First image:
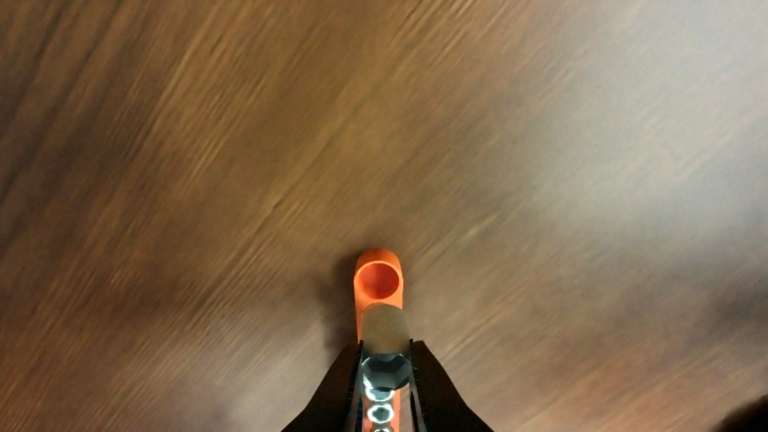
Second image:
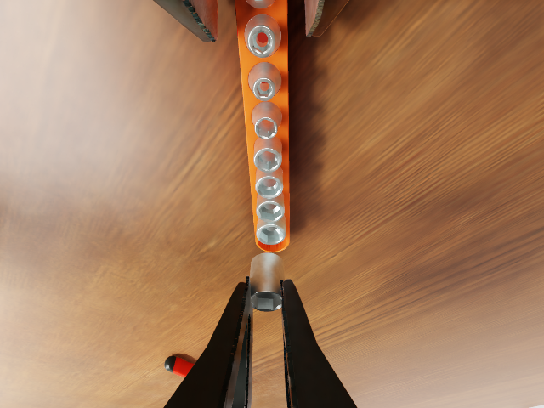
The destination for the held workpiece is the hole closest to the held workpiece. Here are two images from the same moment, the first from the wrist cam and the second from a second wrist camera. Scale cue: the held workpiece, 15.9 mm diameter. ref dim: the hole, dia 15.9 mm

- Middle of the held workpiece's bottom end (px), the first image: (384, 322)
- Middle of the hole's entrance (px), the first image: (378, 281)
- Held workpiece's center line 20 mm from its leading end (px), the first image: (386, 371)
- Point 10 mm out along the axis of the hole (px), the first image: (378, 296)
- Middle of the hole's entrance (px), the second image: (272, 242)
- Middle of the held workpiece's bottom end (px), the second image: (267, 263)
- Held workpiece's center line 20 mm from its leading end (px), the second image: (266, 301)
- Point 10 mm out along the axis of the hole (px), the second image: (272, 256)
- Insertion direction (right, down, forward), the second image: [0.01, -0.63, 0.78]
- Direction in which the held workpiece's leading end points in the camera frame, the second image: [0.01, -0.61, 0.79]
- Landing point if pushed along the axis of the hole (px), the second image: (268, 235)
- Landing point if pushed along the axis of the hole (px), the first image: (384, 292)
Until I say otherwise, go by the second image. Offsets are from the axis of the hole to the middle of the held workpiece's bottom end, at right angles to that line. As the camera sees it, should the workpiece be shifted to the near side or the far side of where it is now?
the far side
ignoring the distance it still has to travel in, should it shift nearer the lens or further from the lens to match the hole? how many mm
further from the lens, 4.7 mm
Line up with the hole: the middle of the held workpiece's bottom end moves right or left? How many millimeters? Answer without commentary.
Right, 2.4 mm
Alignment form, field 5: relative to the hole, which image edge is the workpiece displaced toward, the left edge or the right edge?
Left edge
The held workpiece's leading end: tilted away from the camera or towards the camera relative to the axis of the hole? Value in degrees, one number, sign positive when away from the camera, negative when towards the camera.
+1.8
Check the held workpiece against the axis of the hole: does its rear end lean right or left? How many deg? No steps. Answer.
Left, 0.3°
